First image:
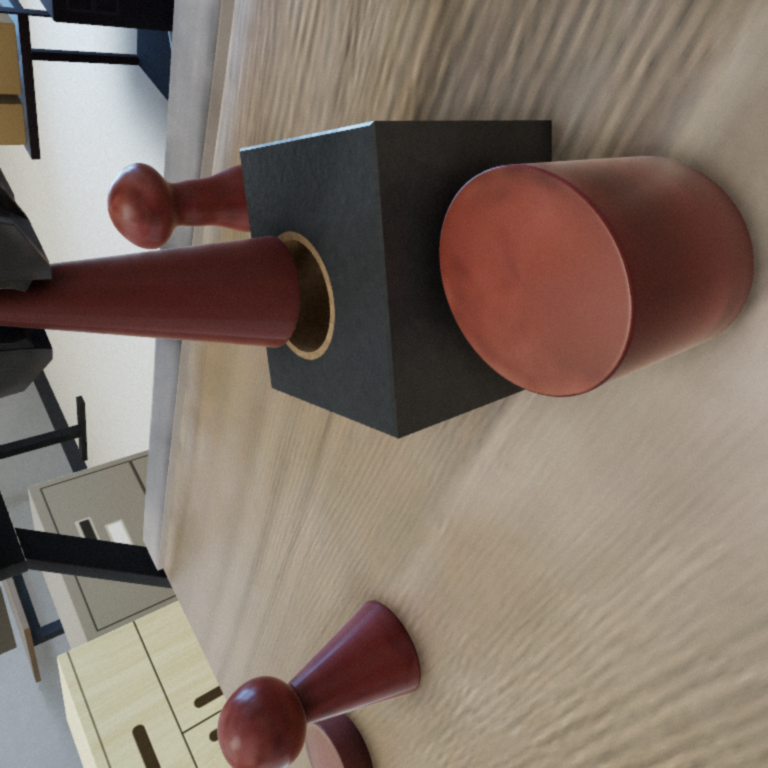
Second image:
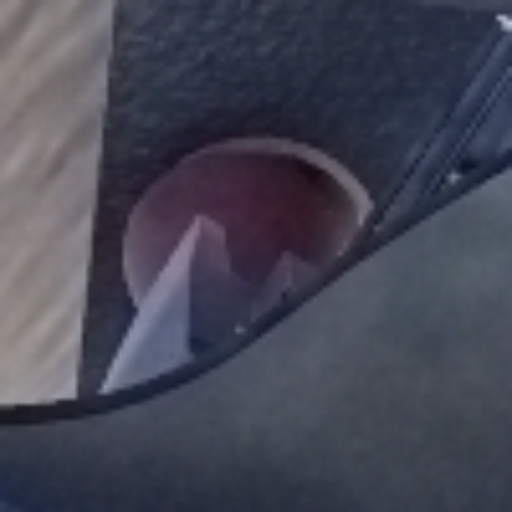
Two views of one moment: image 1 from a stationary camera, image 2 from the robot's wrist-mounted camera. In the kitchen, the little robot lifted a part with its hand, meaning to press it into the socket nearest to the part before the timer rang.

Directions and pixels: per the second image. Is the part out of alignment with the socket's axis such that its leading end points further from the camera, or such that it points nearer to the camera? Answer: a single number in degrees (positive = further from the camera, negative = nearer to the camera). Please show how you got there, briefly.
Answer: Leading end at (232, 253)
10 mm back along its center line: (234, 283)
If it were straight, that would be at (234, 295)
The difference has a component of 11.1 px nearer to the camera
At about 7.96 px/mm, that's 11.1 / 7.96 = 1.4 mm
Its back end leans asin(1.4 / 10) = 8° that way, so its leading end points further from the camera
So: 8
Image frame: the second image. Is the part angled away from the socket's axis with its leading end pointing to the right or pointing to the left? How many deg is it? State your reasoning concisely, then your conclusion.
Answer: Leading end at (232, 253)
10 mm back along its center line: (234, 283)
If it were straight, that would be at (234, 295)
The difference has a component of 1.2 px to the right
At about 9.09 px/mm, that's 1.2 / 9.09 = 0.1 mm
Its back end leans asin(0.1 / 10) = 1° that way, so its leading end points to the left
So: left, 1°
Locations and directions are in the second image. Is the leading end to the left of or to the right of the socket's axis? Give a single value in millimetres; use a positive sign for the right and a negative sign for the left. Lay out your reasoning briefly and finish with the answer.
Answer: Leading end at (232, 253), socket at (258, 250)
Gap along the axis ≈ 4.4 mm
Pushed straight in, it lands at (231, 236)
Its miss has a component of 25.8 px to the left
Scale that way ≈ 8.57 px/mm
Offset = 25.8 / 8.57 = 3.0 mm
So: -3.0
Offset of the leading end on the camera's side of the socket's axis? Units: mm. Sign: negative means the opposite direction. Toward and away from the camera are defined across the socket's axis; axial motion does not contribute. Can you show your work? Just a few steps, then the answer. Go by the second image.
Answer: The second image: leading end at (232, 253), socket at (258, 250)
The first image: leading end at (273, 292), socket at (297, 297)
Let g be the gap along the axis, d the offset away from the second image's camera, and s the offset to the right in the second image
s ≈ -3.0 mm
In the second image it looks 0.2 mm out along the axis: 0.46 g + 0.89 d + 0.01 s = 0.2
In the first image it looks 5.3 mm out along the axis: 0.87 g - 0.5 s = 5.3
Solving: g = 4.4 mm, d = -2.0 mm
So: 2.0
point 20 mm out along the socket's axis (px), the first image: (215, 312)
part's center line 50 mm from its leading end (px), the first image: (21, 297)
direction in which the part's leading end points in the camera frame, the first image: [0.79, -0.11, 0.61]
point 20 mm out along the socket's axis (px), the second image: (264, 334)
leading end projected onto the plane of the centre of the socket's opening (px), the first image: (289, 289)
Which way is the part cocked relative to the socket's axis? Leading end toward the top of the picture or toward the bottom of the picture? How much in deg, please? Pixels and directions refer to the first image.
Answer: down, 8°
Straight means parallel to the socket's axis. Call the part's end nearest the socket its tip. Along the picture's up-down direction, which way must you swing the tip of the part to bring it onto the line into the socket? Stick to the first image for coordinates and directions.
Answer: Upward
